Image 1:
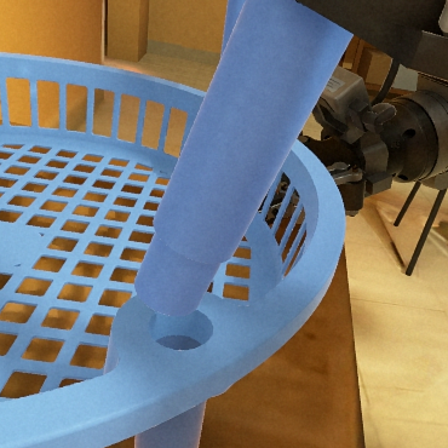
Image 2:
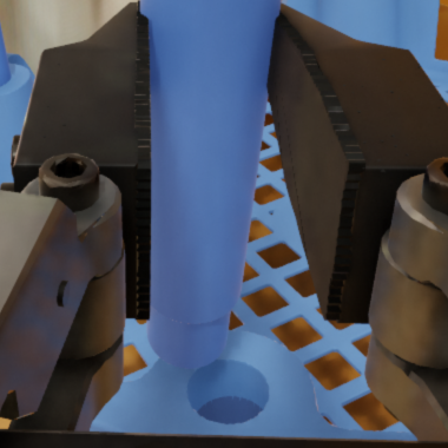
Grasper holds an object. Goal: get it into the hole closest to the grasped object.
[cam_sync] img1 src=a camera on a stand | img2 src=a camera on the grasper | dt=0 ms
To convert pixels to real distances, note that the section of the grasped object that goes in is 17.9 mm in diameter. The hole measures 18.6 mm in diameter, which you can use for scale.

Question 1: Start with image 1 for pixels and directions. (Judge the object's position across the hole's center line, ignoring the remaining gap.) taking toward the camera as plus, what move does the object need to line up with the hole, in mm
-6.2 mm
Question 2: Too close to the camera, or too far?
Too close.
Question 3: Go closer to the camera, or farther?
Farther.
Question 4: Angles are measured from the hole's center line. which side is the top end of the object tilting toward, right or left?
right
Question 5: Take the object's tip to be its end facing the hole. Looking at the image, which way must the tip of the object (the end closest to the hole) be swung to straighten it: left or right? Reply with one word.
right
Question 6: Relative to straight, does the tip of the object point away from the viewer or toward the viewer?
away
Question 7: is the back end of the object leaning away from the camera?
no
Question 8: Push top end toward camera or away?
away
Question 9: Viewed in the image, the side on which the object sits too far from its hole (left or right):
Left
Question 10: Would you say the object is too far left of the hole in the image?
Yes
